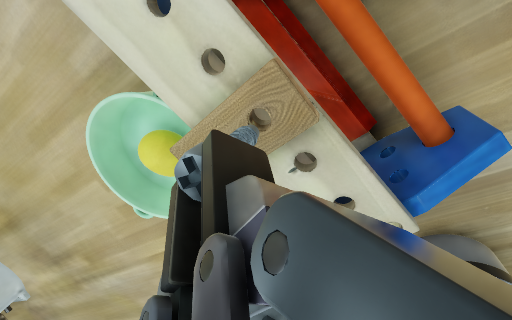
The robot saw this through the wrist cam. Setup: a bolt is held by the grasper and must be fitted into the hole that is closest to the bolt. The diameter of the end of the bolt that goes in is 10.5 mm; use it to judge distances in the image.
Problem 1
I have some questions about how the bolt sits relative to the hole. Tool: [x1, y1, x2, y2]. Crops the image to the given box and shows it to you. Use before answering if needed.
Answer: [210, 70, 310, 170]
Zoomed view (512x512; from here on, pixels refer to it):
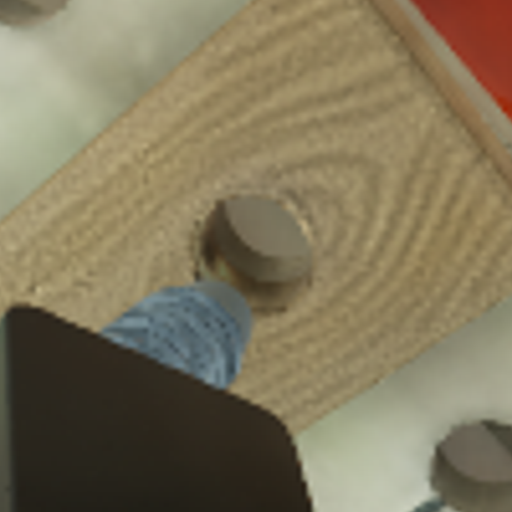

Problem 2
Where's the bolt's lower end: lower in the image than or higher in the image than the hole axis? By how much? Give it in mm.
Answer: Lower, 0.1 mm

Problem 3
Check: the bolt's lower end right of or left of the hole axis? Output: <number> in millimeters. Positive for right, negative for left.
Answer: 0.2

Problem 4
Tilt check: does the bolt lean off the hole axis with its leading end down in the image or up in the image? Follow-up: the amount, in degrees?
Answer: Down, 5°

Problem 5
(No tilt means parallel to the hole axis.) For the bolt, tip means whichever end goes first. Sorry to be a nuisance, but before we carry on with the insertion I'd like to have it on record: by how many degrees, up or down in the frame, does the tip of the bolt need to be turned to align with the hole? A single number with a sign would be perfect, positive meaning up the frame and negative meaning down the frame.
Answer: +5°

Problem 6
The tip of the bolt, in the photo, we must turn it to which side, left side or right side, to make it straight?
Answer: left

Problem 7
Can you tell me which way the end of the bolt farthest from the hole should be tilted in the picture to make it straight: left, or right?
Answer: Right
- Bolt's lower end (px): [214, 319]
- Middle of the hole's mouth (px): [251, 257]
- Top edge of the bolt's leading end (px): [215, 277]
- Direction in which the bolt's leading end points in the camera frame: [0.32, -0.38, 0.87]
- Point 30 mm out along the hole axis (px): [178, 372]
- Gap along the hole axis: 17.4 mm
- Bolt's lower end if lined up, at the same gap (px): [212, 318]
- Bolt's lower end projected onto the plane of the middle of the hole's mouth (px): [252, 257]
